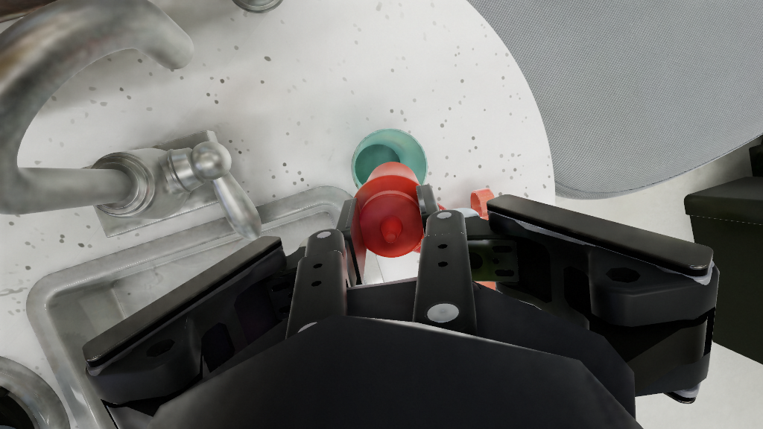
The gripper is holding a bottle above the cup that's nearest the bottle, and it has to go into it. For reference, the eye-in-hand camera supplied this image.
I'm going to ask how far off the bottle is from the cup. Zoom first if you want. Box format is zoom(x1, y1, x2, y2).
zoom(280, 110, 460, 290)
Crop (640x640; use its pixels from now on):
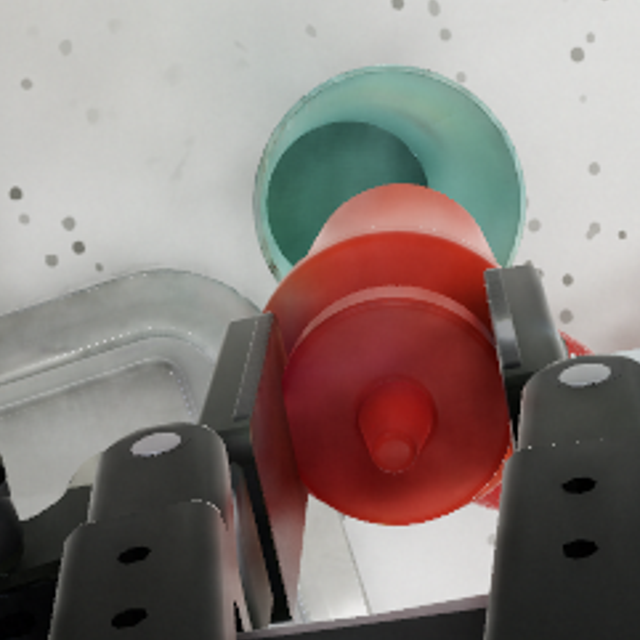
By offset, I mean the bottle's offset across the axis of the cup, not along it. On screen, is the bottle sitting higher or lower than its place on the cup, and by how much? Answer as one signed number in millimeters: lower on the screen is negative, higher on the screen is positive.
-11.7 mm
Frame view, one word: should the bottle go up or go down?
up
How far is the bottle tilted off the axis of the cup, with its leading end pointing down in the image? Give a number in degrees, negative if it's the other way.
-8
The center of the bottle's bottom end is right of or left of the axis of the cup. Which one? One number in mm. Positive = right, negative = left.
1.1
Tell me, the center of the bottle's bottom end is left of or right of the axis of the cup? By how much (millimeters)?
Right, 1.1 mm
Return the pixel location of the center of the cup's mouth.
(391,204)
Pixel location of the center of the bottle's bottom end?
(400,272)
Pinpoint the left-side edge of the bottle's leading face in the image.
(311,270)
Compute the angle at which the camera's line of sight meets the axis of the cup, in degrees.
8°
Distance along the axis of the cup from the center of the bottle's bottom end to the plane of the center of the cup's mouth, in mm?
Can't tell exactly from nearly end-on: roughly 0 to 16 mm. A side view would help.
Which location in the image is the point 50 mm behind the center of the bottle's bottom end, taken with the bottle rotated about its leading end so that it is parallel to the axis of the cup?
(453,288)
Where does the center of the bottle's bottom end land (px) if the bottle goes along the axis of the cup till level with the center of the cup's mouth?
(397,271)
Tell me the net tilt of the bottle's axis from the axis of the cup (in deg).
12°
